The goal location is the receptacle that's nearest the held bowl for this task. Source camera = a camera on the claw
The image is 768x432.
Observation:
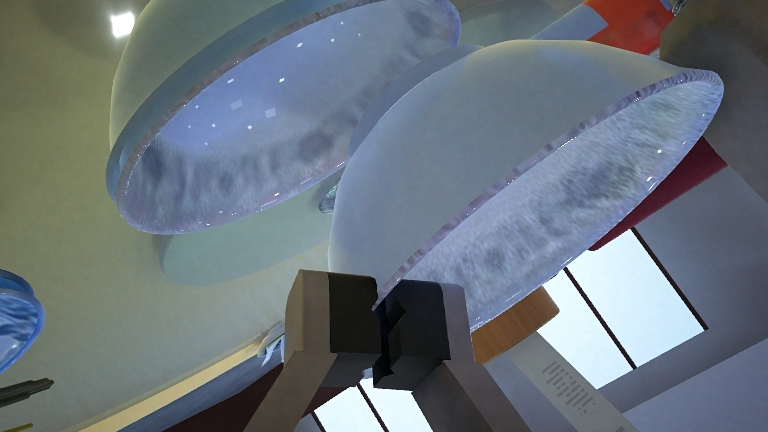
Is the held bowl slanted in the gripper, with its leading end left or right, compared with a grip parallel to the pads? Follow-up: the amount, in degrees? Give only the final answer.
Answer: Left, 30°
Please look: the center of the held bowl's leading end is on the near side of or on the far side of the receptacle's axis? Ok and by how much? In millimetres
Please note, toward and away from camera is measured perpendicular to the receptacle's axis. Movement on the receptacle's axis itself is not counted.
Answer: Near side, 12.7 mm
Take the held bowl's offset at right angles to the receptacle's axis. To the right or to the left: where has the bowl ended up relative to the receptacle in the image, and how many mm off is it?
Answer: To the right, 31.1 mm
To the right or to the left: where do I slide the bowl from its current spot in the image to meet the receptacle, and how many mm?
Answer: To the left, 31.1 mm
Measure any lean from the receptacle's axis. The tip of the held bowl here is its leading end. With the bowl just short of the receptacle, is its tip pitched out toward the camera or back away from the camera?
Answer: Back away from the camera
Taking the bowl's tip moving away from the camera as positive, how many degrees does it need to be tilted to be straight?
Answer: -10°
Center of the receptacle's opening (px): (303, 129)
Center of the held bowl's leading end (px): (423, 115)
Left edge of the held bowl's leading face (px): (350, 169)
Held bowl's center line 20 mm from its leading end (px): (466, 168)
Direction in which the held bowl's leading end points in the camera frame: [-0.55, -0.76, 0.36]
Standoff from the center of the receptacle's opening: 20.9 mm
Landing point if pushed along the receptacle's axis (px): (382, 56)
